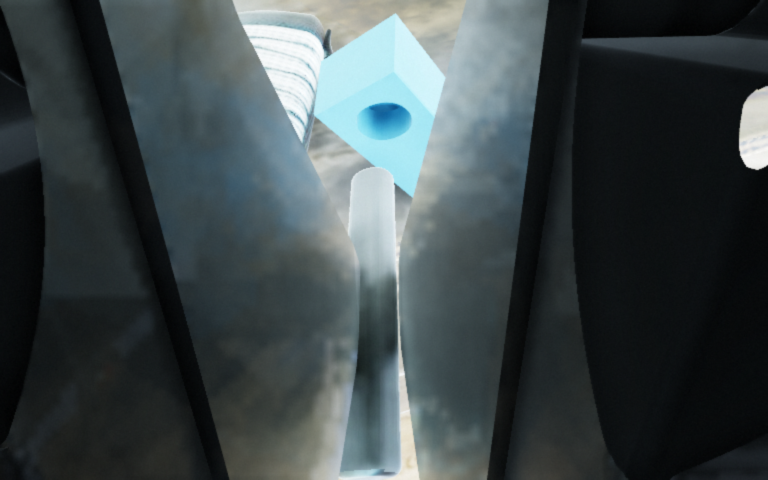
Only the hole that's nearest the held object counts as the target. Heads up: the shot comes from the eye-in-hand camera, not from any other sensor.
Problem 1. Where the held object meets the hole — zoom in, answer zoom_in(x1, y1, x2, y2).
zoom_in(230, 100, 490, 360)
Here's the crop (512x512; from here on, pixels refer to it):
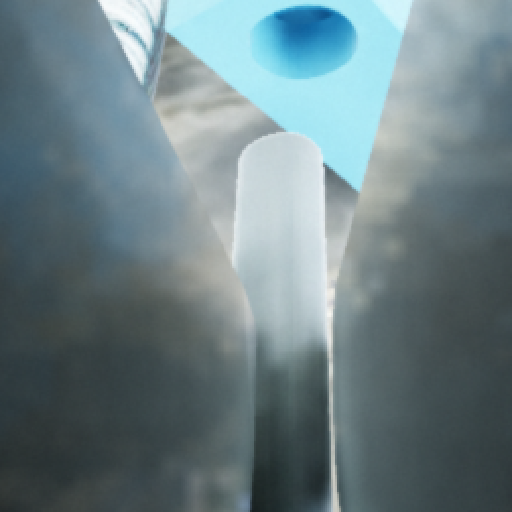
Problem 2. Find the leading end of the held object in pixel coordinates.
(281, 152)
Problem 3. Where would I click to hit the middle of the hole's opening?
(303, 43)
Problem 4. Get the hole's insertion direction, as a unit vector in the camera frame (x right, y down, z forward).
[0.03, -0.88, 0.47]
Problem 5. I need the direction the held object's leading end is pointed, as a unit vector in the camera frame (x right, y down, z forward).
[0.00, -0.84, 0.55]
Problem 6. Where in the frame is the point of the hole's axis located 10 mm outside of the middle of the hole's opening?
(300, 98)
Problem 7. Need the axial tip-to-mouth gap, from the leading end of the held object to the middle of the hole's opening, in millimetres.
18.8 mm
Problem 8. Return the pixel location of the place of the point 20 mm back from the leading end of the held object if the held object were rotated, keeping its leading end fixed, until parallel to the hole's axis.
(274, 284)
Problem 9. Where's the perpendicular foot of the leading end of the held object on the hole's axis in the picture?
(298, 150)
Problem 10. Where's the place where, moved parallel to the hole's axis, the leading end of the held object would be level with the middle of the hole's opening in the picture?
(286, 46)
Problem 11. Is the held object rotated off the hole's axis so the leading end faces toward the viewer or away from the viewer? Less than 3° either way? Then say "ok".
away
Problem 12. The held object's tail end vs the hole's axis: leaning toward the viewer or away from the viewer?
toward
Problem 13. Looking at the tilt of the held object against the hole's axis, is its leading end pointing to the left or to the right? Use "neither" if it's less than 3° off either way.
neither
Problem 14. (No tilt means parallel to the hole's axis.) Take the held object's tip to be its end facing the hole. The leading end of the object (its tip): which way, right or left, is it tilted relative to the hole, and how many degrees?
Left, 2°
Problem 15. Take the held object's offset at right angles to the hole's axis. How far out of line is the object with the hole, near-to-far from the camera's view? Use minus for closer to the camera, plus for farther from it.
+0.7 mm
